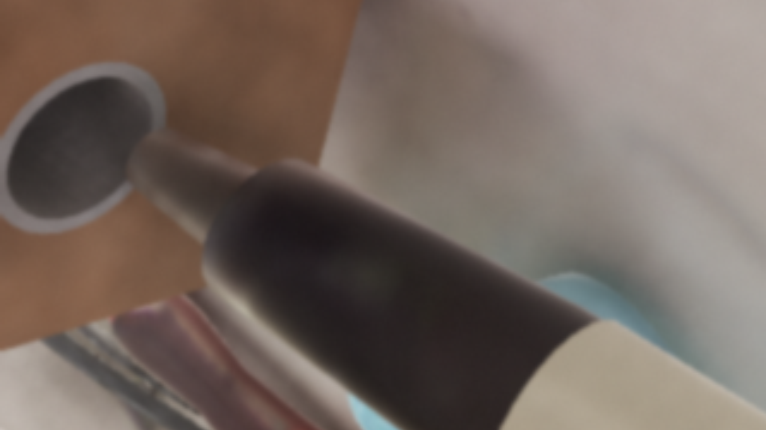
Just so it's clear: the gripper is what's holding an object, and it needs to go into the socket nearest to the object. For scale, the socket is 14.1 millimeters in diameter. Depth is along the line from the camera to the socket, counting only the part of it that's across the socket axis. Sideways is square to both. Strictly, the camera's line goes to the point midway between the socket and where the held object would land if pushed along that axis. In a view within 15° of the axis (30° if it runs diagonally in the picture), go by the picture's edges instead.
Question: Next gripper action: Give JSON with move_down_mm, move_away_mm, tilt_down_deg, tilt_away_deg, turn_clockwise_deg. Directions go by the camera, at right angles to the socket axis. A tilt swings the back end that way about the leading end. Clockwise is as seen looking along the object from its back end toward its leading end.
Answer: {"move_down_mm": 2.9, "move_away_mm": -2.0, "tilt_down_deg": 3, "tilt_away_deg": -1, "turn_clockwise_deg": 0}
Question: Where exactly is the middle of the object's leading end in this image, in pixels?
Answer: (154, 158)
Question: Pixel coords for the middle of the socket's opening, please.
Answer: (82, 148)
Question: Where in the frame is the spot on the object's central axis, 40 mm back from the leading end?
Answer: (510, 383)
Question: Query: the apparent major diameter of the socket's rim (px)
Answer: 169 px
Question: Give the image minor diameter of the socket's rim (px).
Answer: 112 px
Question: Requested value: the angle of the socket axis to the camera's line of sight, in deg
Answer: 50°
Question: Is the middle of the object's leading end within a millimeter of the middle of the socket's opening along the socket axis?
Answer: no
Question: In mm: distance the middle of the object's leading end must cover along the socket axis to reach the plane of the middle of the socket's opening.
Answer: 5 mm
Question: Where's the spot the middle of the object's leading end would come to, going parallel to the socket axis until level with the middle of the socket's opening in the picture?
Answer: (117, 132)
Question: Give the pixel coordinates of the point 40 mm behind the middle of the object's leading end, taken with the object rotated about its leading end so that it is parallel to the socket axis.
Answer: (493, 399)
